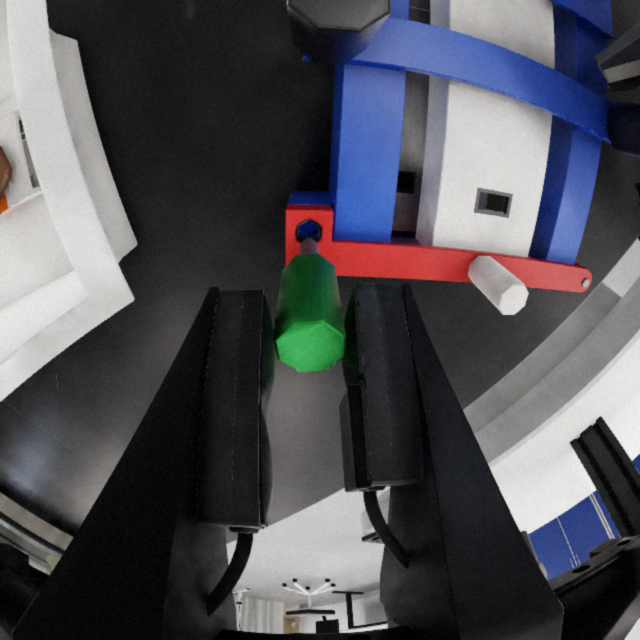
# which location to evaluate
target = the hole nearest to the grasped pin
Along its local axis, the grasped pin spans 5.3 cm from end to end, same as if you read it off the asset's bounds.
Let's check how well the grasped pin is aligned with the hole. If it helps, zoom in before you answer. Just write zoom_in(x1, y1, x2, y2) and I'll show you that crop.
zoom_in(270, 210, 370, 310)
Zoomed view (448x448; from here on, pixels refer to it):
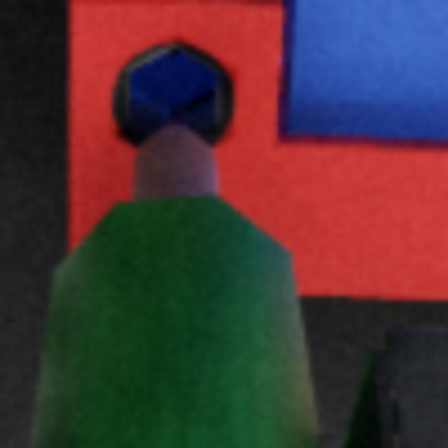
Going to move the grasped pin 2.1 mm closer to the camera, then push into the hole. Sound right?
No. Tilt the grasped pin's rear end 5° closer to the camera, pivoting on its leading end. Then make that move, and slide it straight in.
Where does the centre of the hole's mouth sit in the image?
(173, 102)
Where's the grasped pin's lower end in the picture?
(174, 140)
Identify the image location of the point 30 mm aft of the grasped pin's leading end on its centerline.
(176, 348)
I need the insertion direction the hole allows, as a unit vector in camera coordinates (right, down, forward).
[-0.03, -0.53, 0.85]
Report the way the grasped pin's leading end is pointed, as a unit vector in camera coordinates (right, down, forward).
[-0.03, -0.60, 0.80]
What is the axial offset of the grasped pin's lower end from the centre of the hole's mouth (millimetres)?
3.1 mm
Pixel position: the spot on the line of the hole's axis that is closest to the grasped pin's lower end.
(173, 113)
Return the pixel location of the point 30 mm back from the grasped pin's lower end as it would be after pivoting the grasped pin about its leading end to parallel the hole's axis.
(176, 304)
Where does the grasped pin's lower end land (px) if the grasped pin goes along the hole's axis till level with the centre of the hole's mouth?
(174, 128)
